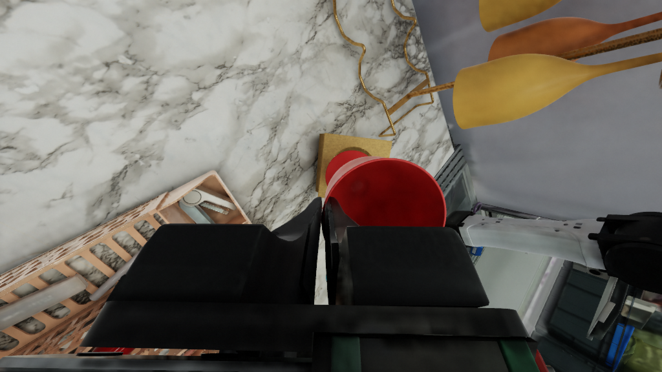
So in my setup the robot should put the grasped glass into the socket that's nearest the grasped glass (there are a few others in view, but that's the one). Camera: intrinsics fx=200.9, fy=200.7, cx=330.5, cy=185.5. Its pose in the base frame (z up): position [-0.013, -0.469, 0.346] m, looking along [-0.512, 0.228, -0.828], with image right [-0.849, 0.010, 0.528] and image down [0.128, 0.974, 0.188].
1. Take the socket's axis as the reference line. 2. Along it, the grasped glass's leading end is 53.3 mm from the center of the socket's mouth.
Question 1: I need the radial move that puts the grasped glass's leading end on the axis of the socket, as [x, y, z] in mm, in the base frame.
[-8.3, -0.5, 4.8]

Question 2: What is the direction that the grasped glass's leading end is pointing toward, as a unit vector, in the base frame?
[-0.50, 0.00, -0.87]

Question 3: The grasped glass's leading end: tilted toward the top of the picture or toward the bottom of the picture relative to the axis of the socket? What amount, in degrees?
0°

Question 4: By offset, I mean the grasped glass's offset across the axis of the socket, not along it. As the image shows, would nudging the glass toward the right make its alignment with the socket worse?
No

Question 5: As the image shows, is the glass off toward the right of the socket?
No
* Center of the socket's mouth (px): (352, 170)
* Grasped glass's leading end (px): (351, 176)
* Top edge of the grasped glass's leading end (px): (351, 150)
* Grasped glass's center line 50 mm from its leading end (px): (356, 183)
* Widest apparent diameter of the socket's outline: 47 px
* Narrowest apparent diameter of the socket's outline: 45 px
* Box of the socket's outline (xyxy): [329, 146, 375, 192]
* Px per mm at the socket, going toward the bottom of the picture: 0.6
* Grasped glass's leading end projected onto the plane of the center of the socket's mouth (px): (347, 170)
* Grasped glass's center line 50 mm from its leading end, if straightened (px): (356, 183)
